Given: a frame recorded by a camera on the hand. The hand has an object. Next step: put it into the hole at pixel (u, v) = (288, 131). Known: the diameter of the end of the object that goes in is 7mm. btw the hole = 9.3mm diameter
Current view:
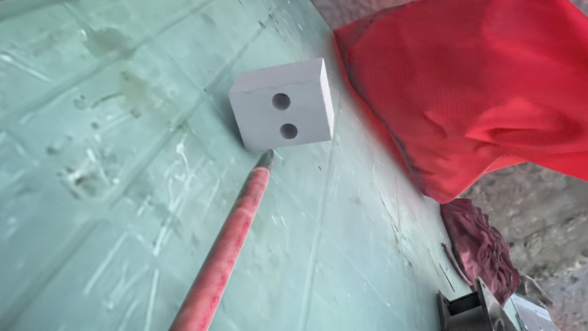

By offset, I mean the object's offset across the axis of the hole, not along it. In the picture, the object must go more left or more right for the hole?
More right
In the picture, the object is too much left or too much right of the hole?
Too much left
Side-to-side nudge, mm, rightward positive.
5.9 mm
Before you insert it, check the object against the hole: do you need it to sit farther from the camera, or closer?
Farther
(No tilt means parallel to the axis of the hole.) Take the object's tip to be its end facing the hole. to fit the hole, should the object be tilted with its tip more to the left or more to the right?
left
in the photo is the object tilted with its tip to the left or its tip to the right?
right
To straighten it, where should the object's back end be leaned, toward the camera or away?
It should be leaned away from the camera.
